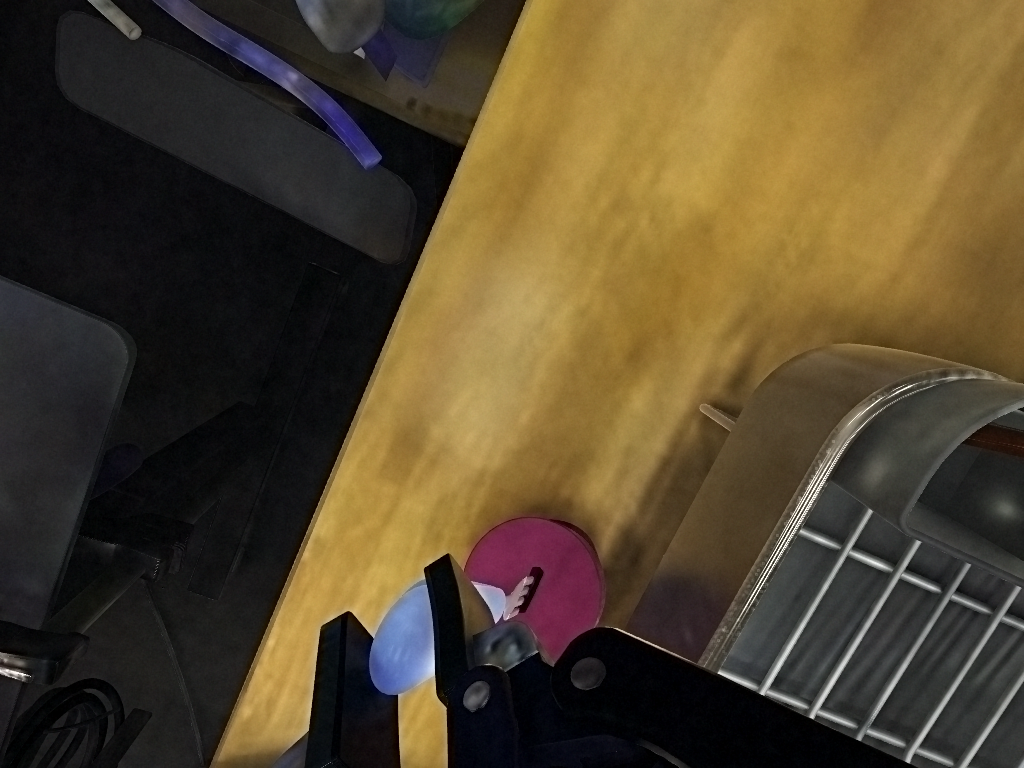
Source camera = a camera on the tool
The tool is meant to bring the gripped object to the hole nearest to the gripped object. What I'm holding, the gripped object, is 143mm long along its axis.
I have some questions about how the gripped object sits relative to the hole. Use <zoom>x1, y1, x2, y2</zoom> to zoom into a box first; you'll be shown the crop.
<zoom>470, 540, 570, 640</zoom>
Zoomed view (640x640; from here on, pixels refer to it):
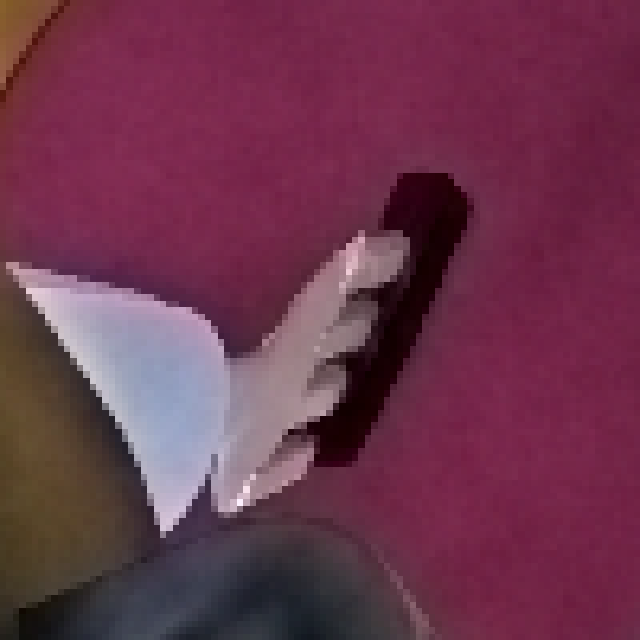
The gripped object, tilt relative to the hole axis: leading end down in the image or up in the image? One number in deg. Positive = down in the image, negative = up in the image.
-1
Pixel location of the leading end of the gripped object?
(347, 354)
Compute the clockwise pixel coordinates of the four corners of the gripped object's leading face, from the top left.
(393, 229), (413, 240), (302, 481), (281, 469)
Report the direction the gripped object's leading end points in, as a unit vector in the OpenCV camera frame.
[0.22, 0.27, 0.94]
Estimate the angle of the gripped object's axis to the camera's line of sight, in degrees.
12 degrees
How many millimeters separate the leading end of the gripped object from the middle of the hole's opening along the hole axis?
Hard to tell from nearly end-on: roughly 17 to 48 mm. A side view would help.
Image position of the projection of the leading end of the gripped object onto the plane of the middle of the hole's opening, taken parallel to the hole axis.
(418, 333)
